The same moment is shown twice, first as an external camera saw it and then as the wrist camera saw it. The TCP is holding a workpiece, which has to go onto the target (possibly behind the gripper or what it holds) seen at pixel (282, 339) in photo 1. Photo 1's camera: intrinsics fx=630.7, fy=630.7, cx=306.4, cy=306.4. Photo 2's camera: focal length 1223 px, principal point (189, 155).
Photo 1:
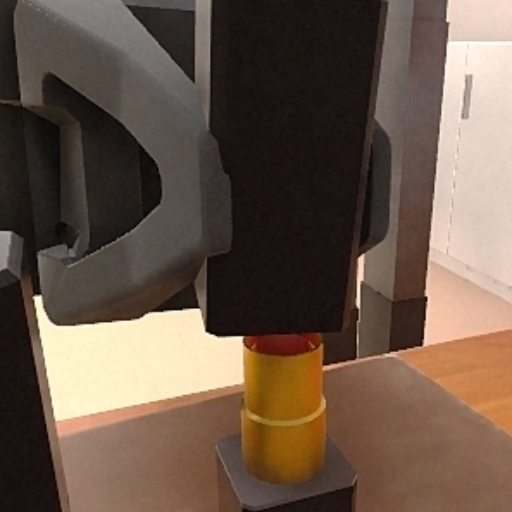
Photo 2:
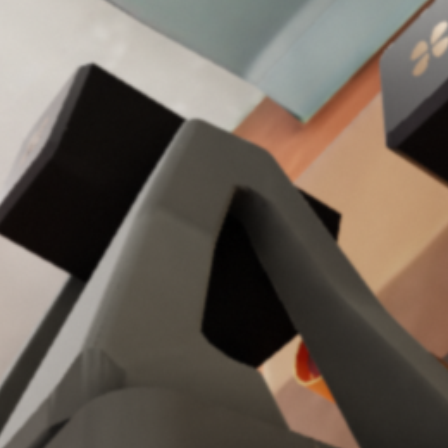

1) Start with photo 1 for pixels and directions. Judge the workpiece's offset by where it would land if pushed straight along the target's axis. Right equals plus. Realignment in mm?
2.4 mm
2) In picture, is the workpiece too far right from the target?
No
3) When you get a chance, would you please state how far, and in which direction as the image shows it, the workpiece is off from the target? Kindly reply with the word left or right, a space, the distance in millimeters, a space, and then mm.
left 2.4 mm
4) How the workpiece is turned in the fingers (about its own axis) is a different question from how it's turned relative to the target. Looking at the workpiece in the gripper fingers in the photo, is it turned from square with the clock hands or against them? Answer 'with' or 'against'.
with
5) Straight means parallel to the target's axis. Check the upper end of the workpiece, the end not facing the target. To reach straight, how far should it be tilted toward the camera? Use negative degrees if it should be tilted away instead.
-3°
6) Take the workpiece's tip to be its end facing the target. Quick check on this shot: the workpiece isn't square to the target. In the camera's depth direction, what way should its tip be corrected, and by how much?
Toward the camera, 3°
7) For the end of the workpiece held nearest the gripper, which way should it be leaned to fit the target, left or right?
left
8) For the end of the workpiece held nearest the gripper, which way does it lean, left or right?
right
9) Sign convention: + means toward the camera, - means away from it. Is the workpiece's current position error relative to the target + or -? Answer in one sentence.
The error is +.
